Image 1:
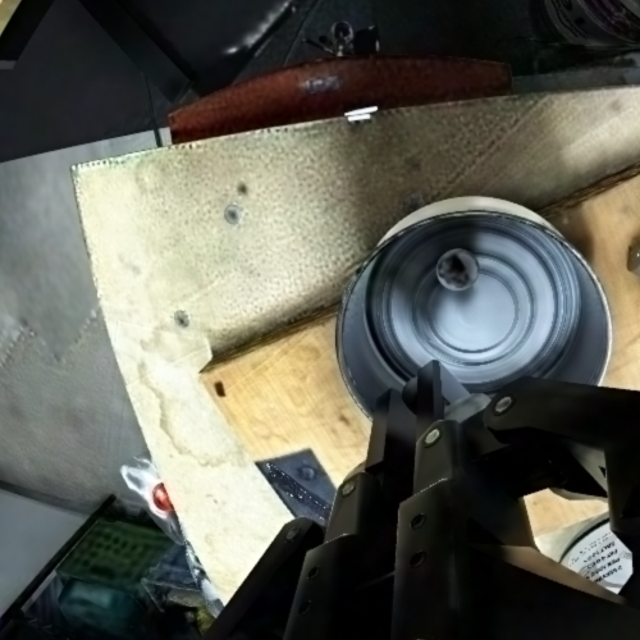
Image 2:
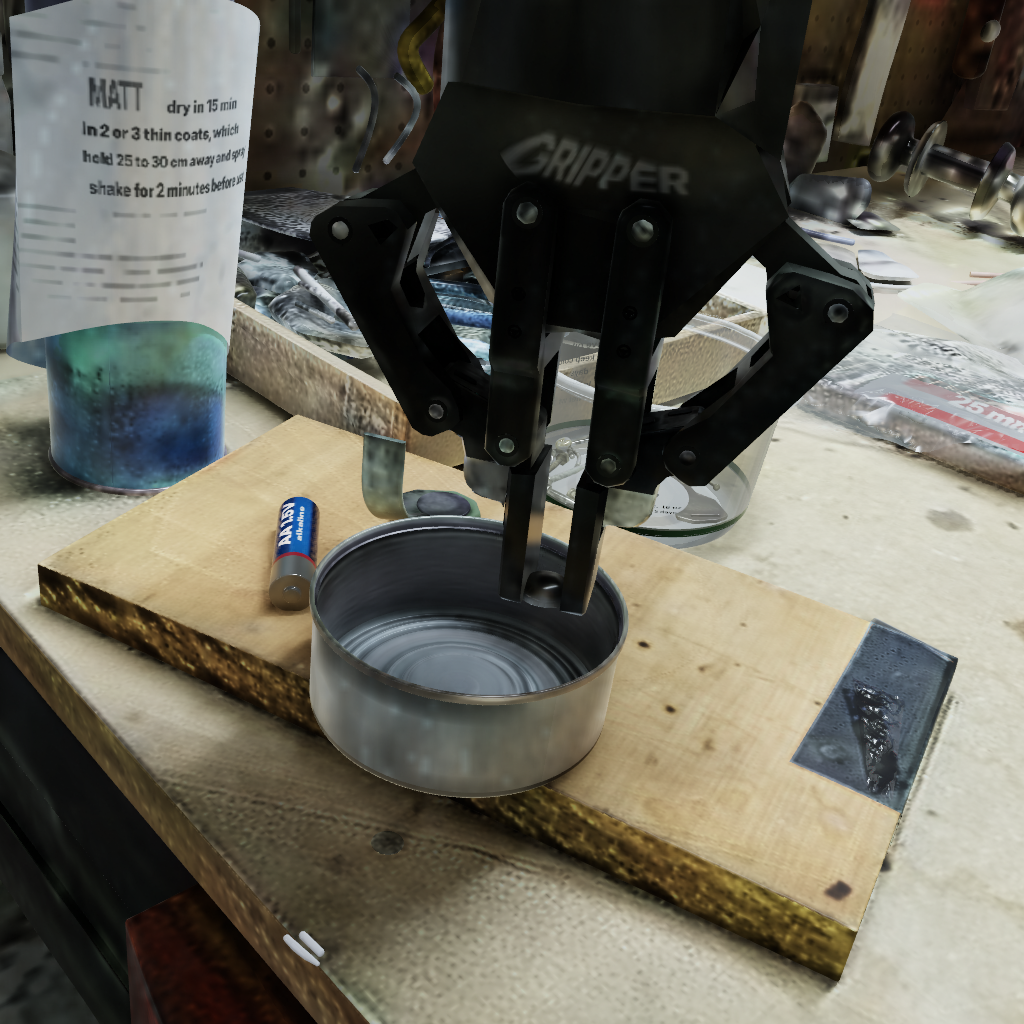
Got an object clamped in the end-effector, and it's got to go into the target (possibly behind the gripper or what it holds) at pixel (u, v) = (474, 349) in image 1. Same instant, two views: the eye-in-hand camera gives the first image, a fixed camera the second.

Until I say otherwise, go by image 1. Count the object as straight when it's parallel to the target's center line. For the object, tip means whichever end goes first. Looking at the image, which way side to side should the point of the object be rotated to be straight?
Right

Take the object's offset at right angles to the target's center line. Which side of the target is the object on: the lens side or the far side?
the far side

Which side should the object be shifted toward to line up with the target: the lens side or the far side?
the lens side

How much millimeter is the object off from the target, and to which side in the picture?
14.4 mm to the left

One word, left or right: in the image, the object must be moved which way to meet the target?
right
